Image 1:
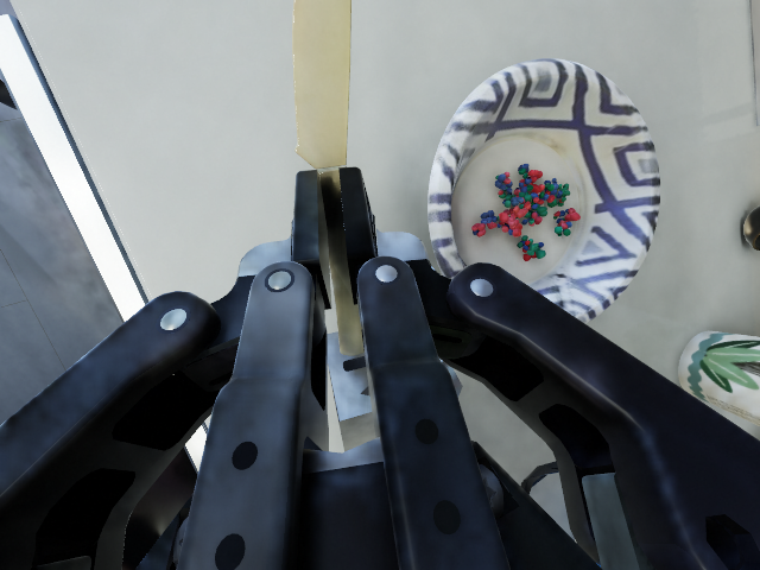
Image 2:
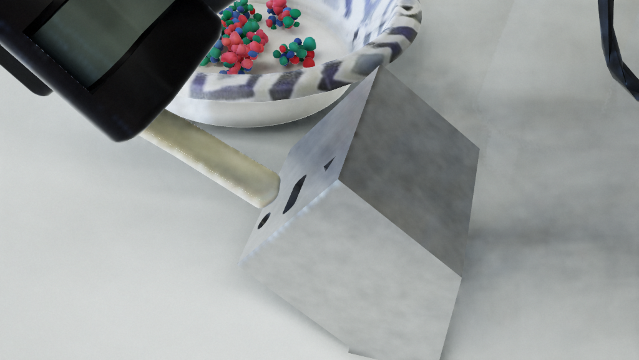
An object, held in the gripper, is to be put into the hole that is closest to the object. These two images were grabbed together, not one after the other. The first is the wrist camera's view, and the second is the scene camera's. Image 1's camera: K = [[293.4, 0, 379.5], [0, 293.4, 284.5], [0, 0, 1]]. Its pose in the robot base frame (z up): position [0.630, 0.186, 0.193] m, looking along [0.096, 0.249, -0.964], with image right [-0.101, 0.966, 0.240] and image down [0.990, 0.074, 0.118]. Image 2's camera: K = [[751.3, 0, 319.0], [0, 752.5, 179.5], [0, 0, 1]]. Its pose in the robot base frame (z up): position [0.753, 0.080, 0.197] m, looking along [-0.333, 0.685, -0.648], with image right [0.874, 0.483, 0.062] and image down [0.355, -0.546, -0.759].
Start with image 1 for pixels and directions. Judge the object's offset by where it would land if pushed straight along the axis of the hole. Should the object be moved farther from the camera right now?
No
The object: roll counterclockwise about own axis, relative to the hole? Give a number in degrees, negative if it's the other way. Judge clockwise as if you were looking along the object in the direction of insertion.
-11
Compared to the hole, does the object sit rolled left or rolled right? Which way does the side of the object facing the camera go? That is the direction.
left
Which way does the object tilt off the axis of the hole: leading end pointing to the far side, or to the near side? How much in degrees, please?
near side, 9 deg
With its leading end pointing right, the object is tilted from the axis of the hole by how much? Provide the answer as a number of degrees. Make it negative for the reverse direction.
1
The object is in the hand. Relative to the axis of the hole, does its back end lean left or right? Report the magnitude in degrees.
left, 1 deg
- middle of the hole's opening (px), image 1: [358, 363]
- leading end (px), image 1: [353, 354]
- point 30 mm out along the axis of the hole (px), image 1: [355, 320]
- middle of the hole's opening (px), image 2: [294, 194]
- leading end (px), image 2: [277, 196]
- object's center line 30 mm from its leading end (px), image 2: [181, 137]
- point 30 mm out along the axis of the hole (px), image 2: [206, 125]
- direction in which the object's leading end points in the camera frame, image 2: [0.85, 0.52, 0.13]
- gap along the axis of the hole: 3.2 mm
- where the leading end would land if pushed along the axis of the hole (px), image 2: [286, 203]
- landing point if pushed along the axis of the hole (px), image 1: [353, 358]
